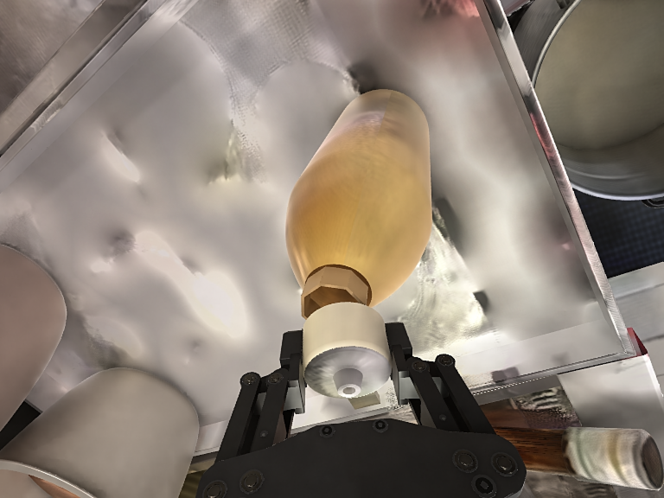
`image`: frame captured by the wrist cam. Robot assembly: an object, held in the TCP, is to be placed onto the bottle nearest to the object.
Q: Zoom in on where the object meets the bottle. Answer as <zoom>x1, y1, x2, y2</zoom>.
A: <zoom>250, 240, 440, 430</zoom>
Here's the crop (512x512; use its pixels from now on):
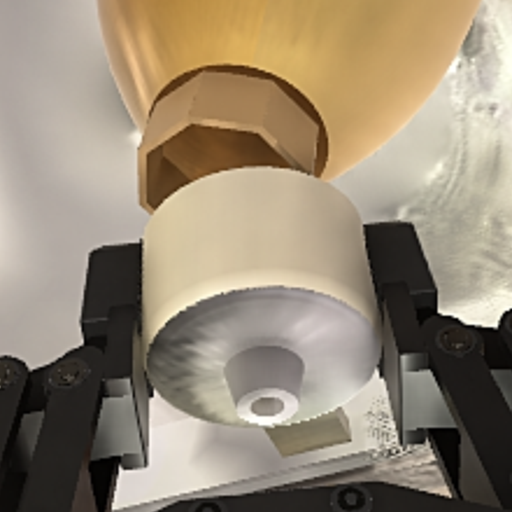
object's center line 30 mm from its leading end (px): (266, 401)
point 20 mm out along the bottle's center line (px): (199, 276)

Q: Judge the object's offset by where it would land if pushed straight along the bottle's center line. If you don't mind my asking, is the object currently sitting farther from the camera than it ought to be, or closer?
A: farther

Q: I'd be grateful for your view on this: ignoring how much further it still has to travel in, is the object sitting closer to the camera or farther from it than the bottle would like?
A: farther

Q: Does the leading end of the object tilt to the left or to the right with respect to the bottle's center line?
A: left

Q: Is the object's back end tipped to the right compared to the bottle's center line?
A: yes
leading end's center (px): (253, 241)

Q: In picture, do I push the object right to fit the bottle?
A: No
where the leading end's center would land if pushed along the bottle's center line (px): (258, 217)
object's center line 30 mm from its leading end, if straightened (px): (220, 388)

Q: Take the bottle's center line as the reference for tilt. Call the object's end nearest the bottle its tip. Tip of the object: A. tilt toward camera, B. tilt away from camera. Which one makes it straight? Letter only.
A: B

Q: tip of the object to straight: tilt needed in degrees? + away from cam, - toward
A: +2°
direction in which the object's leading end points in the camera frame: [-0.04, -0.60, 0.80]
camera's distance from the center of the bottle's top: 18.1 cm
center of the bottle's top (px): (222, 189)
